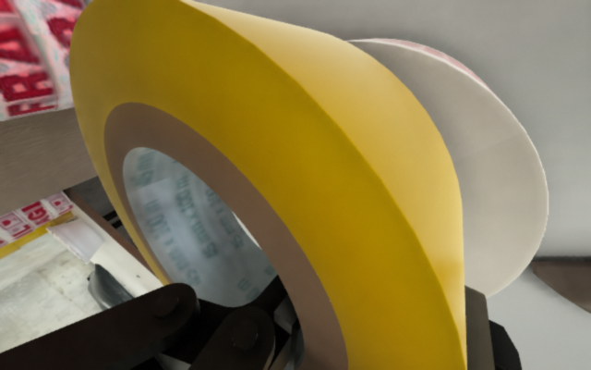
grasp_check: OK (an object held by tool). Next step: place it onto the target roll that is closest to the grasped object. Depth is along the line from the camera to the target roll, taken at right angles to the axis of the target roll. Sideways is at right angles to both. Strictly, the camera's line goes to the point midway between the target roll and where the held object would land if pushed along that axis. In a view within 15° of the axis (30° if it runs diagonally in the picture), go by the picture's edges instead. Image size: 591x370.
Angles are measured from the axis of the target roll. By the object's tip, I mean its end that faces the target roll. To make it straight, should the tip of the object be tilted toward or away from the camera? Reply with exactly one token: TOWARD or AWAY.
TOWARD

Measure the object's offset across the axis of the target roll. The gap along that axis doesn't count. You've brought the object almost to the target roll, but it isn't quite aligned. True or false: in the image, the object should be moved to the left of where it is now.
False

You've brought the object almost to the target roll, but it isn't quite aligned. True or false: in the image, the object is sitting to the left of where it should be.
True

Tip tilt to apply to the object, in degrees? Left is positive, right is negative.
+6.6°

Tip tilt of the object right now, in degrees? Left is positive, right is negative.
-6.6°
